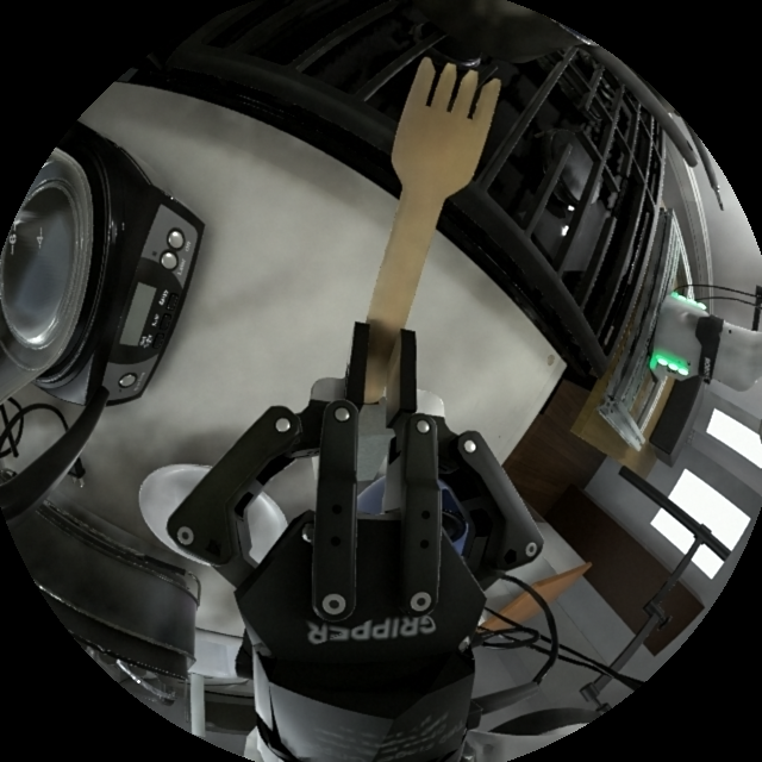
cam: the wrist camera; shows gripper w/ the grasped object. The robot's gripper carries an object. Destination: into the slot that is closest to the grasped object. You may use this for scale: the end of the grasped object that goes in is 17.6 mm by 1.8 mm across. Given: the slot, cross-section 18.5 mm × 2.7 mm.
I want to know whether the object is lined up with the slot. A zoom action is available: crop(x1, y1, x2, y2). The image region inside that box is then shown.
crop(300, 280, 430, 410)
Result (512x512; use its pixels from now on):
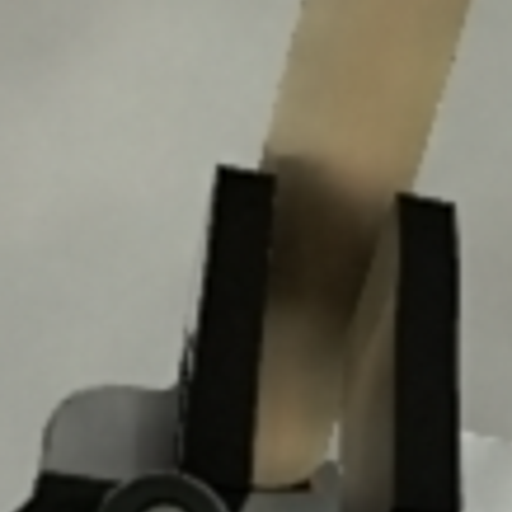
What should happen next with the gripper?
Roll the object 20 degrees counterclockwise, as seen from its back end. Then guide it straight in.
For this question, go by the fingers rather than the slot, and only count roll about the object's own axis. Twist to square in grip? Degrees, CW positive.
-9°
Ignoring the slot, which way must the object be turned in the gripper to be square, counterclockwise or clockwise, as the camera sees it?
It must be turned counterclockwise in the gripper.
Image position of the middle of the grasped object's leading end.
[250, 480]
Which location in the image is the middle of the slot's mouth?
[249, 484]
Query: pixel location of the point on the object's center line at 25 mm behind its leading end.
[286, 352]
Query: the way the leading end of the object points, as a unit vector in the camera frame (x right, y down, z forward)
[-0.23, 0.69, 0.68]
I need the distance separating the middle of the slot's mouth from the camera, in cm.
15.5 cm
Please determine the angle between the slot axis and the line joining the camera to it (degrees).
43
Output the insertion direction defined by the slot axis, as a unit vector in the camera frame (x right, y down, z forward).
[-0.24, 0.70, 0.67]
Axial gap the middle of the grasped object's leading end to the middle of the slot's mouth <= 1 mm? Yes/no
yes
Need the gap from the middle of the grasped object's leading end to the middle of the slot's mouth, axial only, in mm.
1
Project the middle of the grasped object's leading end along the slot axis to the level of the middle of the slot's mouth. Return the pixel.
[249, 483]
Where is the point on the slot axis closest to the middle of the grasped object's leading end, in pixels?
[250, 481]
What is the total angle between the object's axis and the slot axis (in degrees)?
1
